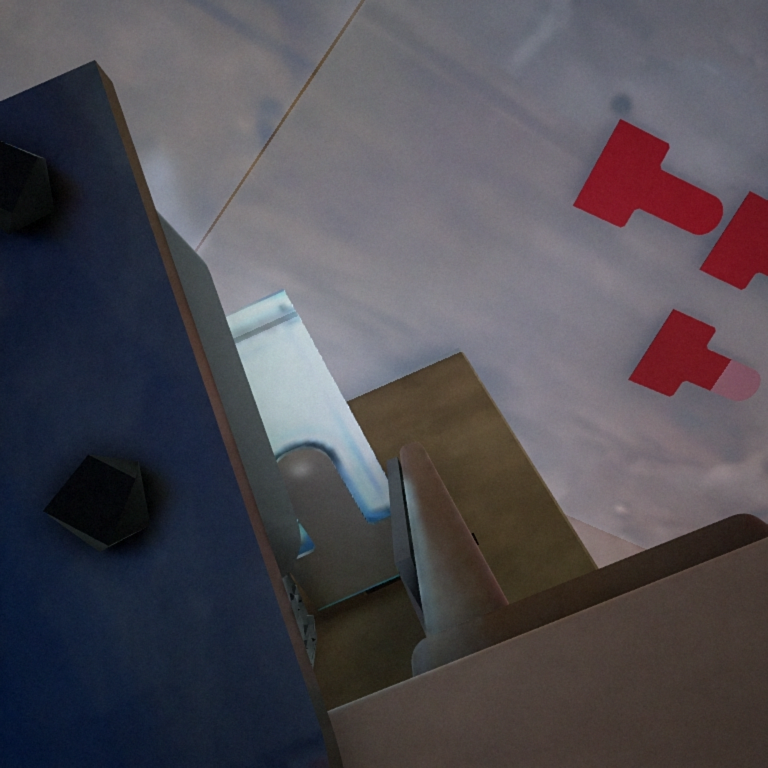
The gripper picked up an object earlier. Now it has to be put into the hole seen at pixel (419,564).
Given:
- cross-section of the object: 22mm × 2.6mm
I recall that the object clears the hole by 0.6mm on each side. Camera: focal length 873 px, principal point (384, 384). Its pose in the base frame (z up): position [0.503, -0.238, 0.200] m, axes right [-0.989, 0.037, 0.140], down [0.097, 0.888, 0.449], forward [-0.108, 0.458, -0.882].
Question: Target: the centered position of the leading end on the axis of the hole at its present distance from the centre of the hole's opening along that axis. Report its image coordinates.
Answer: (413, 552)
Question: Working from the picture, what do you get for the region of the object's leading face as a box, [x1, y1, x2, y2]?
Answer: [317, 553, 432, 613]
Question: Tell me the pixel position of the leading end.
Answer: (374, 583)
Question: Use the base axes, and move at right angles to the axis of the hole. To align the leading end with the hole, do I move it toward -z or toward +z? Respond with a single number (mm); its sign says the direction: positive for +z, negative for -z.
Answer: -3.8
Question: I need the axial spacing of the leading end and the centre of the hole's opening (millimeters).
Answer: 3.0
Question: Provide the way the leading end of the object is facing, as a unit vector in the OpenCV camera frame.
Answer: [0.33, 0.68, 0.65]
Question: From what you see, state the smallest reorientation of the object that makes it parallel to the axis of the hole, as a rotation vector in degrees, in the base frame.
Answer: [12, 4, 0]
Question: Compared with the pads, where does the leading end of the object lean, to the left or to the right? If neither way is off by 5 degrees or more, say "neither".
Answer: neither
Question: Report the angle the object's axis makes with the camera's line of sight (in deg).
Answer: 39
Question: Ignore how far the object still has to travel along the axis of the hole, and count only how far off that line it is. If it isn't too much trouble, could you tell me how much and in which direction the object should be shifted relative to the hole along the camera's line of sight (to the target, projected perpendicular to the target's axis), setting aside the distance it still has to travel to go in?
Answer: 2.4 mm away from the camera
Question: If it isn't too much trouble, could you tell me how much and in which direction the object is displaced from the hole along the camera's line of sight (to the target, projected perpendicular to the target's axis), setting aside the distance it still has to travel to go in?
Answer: 2.4 mm toward the camera
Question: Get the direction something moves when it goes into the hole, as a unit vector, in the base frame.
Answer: [-0.35, 0.94, 0.00]
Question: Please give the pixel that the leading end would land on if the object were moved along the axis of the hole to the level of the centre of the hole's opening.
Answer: (380, 595)
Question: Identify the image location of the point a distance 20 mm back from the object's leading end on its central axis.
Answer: (333, 518)
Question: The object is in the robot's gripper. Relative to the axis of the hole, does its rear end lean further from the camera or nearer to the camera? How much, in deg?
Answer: 13 degrees nearer
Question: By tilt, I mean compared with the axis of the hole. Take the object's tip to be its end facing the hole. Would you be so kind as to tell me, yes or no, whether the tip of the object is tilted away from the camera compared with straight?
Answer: Yes
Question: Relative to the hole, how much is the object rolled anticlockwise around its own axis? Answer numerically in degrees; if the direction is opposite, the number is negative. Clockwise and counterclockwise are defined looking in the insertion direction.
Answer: -1
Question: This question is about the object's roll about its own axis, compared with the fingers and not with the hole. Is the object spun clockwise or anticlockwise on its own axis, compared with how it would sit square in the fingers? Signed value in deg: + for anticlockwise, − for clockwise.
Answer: 1
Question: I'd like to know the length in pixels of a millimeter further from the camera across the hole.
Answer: 3.5
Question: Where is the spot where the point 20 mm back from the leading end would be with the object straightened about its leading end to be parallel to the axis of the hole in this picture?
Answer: (329, 501)
